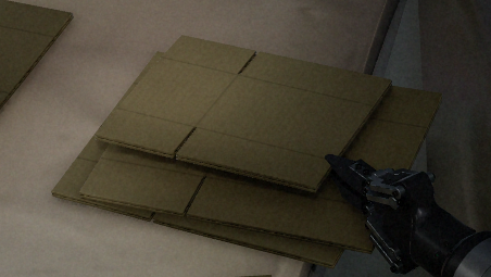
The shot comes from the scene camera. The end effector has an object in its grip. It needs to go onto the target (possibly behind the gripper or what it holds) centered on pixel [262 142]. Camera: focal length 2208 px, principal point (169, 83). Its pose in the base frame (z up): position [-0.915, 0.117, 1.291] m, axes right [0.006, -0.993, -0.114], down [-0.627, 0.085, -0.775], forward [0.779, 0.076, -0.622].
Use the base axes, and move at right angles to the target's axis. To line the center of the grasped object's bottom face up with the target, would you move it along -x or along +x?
-x
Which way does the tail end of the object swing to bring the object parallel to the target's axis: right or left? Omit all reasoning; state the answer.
left
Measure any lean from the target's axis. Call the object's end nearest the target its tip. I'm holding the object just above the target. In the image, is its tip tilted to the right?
No
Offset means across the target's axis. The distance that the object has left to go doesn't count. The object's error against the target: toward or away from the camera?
Away
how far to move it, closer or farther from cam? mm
closer, 14 mm
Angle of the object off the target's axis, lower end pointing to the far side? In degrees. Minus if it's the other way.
-5
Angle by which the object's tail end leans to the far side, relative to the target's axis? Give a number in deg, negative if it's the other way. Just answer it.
5
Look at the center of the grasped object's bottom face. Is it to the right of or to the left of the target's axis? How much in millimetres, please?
12 mm left
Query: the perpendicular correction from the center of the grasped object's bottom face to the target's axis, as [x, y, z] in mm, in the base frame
[-13.4, -12.8, 0.0]
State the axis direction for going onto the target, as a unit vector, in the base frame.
[0.00, 0.00, -1.00]
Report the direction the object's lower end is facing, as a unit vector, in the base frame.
[-0.09, 0.07, -0.99]
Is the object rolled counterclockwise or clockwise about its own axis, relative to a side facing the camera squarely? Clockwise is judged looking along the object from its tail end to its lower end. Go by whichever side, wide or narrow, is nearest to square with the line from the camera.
clockwise
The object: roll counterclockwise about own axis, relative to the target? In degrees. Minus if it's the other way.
-3
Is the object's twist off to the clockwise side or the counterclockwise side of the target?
clockwise
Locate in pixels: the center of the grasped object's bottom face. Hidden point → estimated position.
(245, 112)
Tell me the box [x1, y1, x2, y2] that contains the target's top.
[76, 48, 443, 249]
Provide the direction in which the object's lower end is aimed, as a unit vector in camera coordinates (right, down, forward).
[0.04, 0.83, 0.55]
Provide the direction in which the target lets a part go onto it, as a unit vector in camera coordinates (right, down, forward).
[0.11, 0.77, 0.62]
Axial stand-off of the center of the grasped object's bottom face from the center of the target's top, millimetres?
25 mm
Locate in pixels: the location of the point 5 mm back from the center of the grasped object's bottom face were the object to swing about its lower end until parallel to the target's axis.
(244, 108)
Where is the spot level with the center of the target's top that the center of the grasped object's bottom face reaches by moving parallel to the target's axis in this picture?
(248, 134)
